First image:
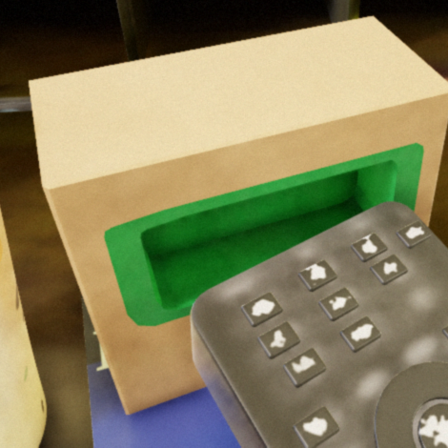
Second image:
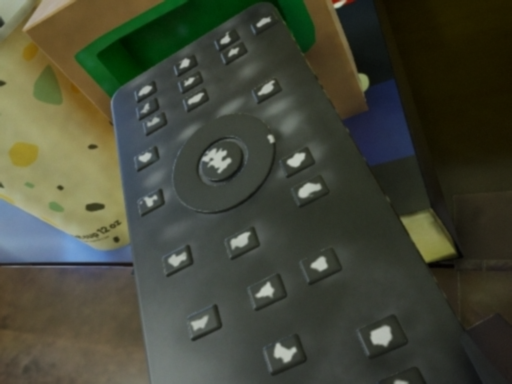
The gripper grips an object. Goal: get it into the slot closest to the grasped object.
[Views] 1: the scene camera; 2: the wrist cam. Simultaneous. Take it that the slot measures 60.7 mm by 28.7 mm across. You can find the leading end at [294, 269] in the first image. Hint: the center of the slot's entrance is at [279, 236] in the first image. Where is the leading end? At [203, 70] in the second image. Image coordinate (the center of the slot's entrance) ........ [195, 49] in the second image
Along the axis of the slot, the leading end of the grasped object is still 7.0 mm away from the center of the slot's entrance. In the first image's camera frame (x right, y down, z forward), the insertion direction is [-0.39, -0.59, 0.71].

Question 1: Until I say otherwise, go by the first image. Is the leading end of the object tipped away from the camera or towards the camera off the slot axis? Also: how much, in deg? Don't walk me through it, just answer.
towards, 14.5 degrees
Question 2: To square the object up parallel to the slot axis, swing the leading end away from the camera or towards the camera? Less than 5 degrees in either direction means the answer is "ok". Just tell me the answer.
away
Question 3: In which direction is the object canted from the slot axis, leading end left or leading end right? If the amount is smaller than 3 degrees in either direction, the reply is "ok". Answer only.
left
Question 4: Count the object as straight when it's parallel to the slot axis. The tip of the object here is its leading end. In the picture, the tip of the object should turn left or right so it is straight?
right
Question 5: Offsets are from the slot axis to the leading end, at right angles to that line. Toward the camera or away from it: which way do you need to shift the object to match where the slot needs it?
Toward
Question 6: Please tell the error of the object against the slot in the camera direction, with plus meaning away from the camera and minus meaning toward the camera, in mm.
+4.5 mm
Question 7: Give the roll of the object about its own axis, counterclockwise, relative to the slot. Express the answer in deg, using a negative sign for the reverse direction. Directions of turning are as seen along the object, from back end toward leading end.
-1.3
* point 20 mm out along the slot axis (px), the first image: [312, 299]
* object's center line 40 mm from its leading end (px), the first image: [404, 419]
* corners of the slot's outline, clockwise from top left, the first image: [138, 228], [398, 157], [387, 243], [159, 315]
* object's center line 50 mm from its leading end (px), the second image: [245, 190]
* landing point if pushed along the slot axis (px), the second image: [205, 59]
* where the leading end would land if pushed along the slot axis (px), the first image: [283, 248]
